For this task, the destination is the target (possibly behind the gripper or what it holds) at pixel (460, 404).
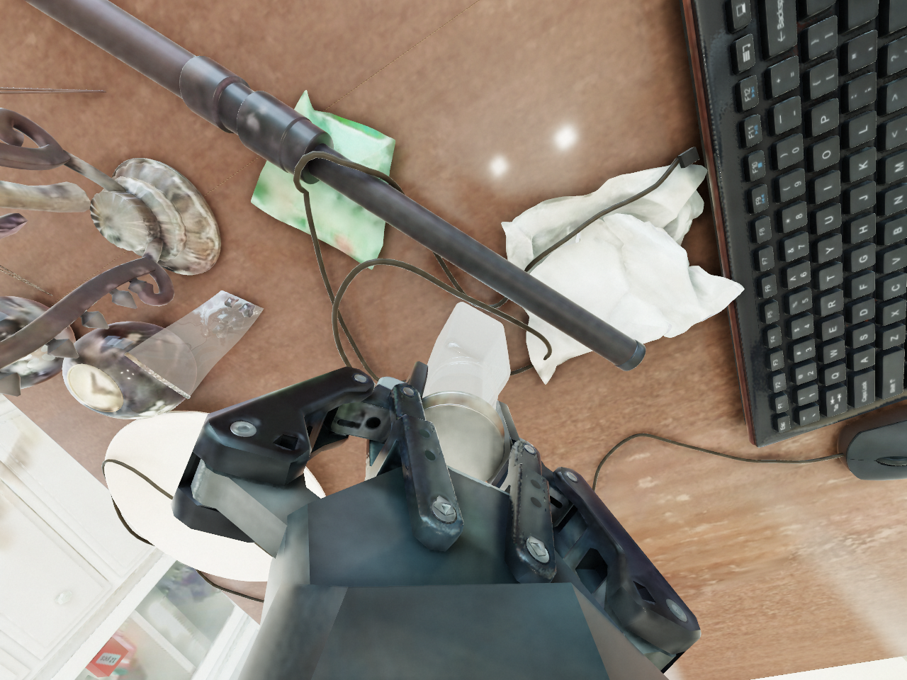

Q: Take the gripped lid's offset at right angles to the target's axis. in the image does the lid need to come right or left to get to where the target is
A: right

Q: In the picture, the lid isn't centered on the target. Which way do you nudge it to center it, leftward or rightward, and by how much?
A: Rightward, 2 mm
